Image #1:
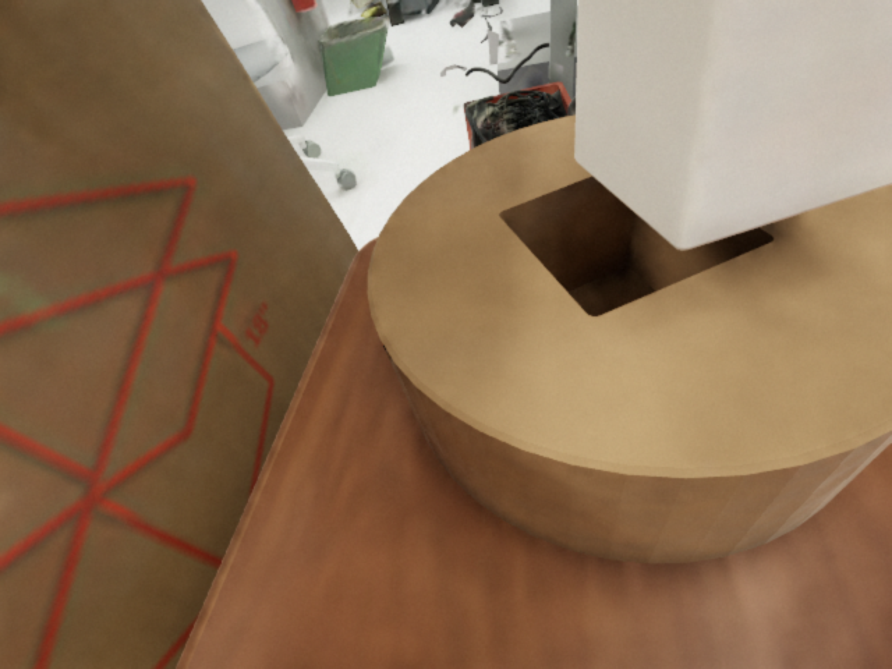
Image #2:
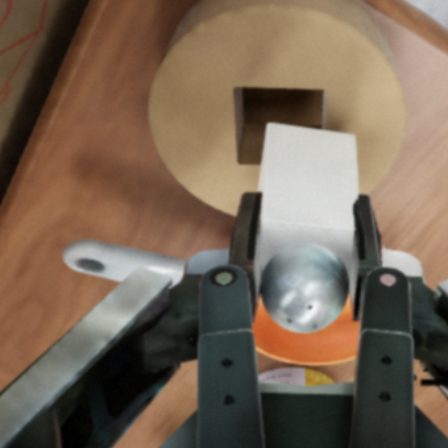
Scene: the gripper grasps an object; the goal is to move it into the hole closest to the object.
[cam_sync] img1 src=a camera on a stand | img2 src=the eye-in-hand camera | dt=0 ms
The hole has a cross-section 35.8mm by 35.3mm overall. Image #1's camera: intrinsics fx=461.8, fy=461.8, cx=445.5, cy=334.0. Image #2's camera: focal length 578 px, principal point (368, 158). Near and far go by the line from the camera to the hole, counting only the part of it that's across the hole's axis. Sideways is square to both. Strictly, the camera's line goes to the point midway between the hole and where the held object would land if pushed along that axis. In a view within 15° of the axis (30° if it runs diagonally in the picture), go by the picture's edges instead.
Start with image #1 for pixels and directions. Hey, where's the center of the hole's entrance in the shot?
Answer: (620, 224)
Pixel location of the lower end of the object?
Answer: (716, 168)
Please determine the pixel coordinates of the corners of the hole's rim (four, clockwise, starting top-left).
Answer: (496, 213), (642, 156), (778, 239), (591, 319)
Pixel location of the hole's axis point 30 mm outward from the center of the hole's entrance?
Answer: (639, 49)
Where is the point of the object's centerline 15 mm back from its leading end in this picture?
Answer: (735, 65)
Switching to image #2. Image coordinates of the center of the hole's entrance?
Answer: (280, 128)
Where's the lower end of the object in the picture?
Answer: (305, 165)
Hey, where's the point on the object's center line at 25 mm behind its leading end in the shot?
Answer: (305, 202)
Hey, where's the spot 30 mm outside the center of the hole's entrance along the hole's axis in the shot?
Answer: (278, 173)
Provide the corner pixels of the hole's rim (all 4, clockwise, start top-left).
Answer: (233, 86), (327, 89), (323, 166), (237, 164)
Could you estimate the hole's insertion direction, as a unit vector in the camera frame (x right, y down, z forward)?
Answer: [-0.09, -0.57, 0.81]
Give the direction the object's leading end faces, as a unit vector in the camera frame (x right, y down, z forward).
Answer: [-0.09, -0.51, 0.86]
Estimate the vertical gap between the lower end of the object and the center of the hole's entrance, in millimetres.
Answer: 12.0
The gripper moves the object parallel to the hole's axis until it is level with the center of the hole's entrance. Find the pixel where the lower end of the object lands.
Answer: (305, 148)
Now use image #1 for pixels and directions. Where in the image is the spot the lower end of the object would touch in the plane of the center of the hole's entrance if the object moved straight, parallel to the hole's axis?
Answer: (700, 230)
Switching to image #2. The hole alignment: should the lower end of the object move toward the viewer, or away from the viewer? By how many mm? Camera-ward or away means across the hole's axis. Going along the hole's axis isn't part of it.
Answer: 9.2 mm toward
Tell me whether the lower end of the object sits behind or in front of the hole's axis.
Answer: Behind
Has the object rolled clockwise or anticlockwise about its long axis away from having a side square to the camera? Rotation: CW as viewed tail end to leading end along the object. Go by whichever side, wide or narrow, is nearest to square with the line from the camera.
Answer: Clockwise
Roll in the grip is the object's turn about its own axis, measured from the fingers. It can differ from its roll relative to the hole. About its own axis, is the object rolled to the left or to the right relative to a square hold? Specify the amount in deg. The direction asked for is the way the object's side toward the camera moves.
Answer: 7 degrees right
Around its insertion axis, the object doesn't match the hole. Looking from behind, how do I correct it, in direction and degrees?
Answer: Counter-clockwise by 8°
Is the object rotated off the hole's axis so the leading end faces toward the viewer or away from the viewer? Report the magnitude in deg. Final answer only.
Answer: 4 degrees away
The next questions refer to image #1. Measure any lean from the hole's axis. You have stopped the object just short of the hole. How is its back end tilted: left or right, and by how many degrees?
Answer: Left, 3°
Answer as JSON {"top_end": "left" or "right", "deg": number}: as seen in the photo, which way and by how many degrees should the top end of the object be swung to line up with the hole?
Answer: {"top_end": "right", "deg": 3}
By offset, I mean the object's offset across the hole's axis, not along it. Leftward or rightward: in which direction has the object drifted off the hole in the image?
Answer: Rightward
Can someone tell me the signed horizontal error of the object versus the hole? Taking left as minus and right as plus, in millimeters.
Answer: +13.5 mm
